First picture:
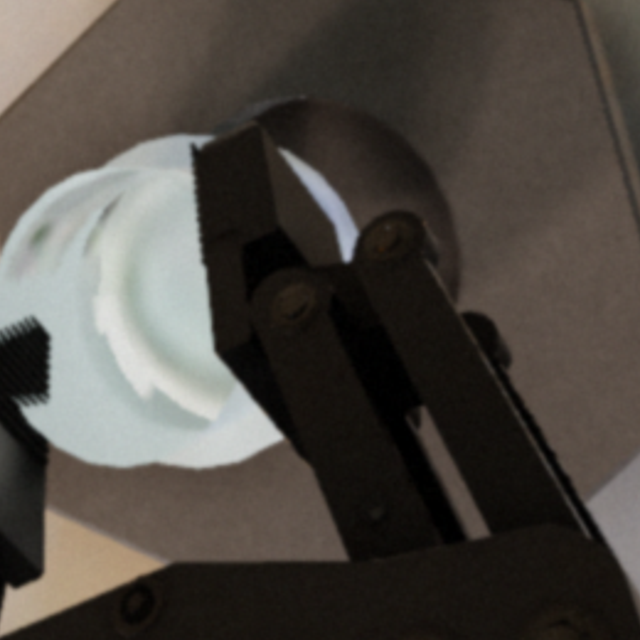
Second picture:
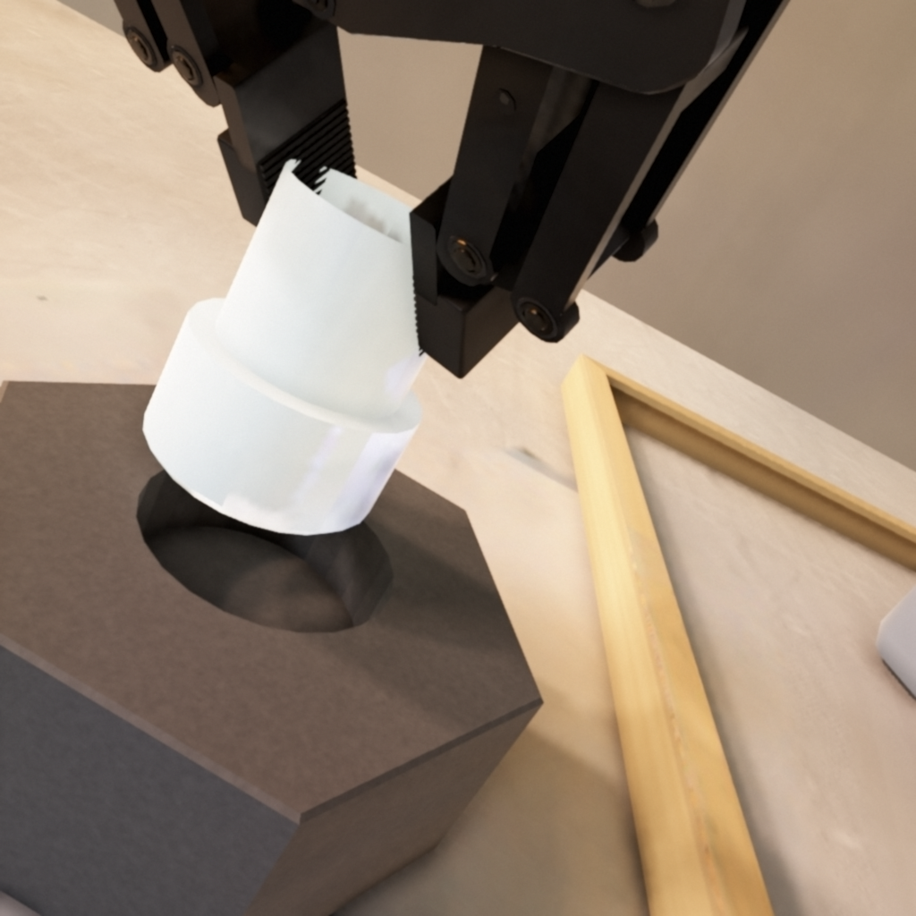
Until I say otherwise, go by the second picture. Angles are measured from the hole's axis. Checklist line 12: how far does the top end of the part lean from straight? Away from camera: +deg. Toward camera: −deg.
2°
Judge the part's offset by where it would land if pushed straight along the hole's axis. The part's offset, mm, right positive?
-6.8 mm
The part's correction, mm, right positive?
6.8 mm
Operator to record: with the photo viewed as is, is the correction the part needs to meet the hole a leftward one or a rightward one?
Rightward
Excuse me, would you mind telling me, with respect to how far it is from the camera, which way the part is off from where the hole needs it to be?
Too far from the camera
